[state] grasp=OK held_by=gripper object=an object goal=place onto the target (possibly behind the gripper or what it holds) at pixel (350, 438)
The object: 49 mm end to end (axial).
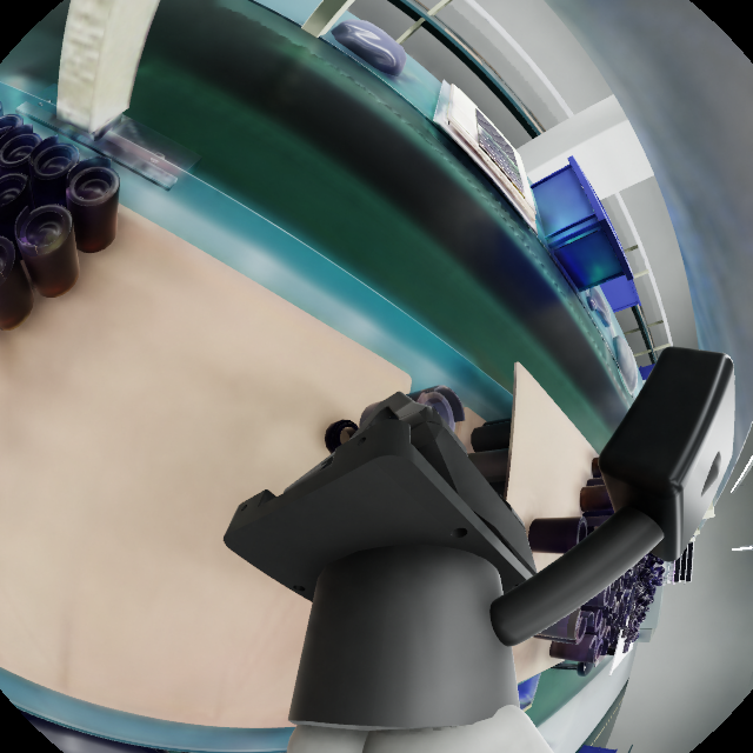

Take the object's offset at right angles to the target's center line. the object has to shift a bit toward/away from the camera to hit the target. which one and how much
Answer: toward, 3.0 mm

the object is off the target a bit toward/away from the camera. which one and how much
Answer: away, 3.0 mm

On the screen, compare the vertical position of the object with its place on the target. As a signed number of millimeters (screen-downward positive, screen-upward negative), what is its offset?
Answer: -2.3 mm

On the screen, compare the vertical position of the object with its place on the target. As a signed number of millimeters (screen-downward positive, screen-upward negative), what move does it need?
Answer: +2.3 mm

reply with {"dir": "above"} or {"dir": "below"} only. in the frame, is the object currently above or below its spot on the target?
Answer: {"dir": "above"}
